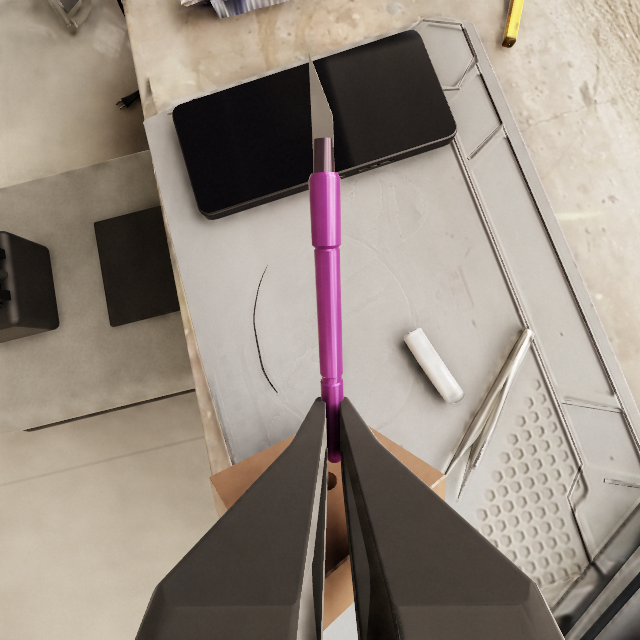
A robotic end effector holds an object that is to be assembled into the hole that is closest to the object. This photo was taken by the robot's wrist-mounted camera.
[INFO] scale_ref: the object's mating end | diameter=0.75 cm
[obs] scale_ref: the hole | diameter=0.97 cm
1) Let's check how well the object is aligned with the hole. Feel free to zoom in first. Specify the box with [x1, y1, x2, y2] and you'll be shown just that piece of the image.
[240, 380, 400, 540]
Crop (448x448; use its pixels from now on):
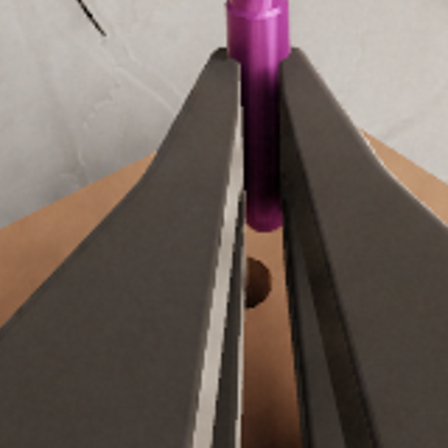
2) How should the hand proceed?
Shift the object 4.3 mm left and 2.8 mm to the far side. Then slide it straight in.
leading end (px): (264,217)
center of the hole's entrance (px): (236,282)
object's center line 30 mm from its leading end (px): (257,13)
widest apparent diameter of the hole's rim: 73 px
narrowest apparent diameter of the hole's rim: 55 px
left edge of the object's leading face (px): (237,219)
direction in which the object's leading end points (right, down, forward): [0.04, 0.94, 0.33]
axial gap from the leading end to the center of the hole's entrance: 12.6 mm
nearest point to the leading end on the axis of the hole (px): (231,205)
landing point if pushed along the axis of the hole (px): (269,296)
